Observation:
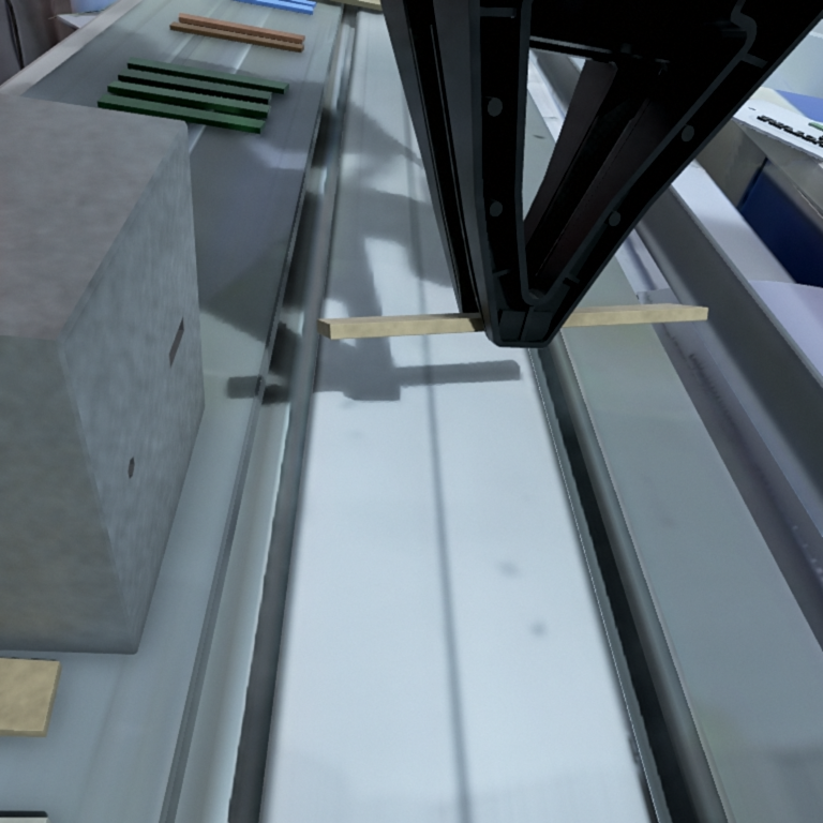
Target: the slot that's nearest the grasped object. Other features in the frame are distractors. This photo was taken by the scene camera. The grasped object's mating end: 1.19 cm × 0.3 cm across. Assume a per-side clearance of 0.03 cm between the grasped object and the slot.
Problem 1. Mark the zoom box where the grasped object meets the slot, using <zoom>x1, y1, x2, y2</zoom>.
<zoom>30, 0, 510, 480</zoom>
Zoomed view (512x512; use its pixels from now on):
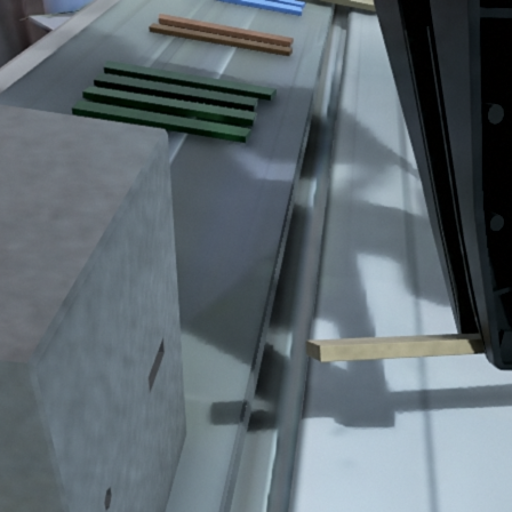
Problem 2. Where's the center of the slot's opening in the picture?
(156, 364)
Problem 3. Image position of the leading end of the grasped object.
(310, 351)
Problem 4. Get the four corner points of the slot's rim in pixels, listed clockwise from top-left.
(162, 337), (164, 353), (150, 392), (148, 377)
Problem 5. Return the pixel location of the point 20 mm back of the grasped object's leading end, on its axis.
(409, 346)
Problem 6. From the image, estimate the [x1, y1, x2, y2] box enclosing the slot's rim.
[148, 337, 164, 392]
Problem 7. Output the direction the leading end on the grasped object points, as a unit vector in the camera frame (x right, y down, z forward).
[-0.95, 0.09, -0.29]
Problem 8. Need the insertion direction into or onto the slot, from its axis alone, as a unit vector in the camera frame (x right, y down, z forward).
[-0.99, -0.09, -0.15]
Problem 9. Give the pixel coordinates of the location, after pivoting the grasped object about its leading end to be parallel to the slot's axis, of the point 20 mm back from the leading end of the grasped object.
(412, 362)
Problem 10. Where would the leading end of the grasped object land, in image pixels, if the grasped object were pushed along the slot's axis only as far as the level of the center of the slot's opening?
(155, 334)
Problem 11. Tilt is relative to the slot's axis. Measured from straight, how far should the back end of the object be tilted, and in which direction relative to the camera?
10°, toward the camera
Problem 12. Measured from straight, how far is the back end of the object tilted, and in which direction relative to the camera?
10°, away from the camera
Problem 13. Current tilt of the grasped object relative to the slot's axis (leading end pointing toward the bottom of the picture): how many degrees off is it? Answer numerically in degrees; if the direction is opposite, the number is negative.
9
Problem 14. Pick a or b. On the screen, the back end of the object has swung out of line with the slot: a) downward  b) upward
b
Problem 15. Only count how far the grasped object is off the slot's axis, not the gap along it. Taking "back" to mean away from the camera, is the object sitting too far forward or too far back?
too far forward
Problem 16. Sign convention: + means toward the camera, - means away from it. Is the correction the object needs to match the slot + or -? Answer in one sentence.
The correction is -.
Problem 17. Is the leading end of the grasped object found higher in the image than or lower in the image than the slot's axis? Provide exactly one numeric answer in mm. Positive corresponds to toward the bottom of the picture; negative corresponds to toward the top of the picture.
-6
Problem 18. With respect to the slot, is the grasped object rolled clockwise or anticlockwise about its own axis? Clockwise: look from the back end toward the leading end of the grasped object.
clockwise
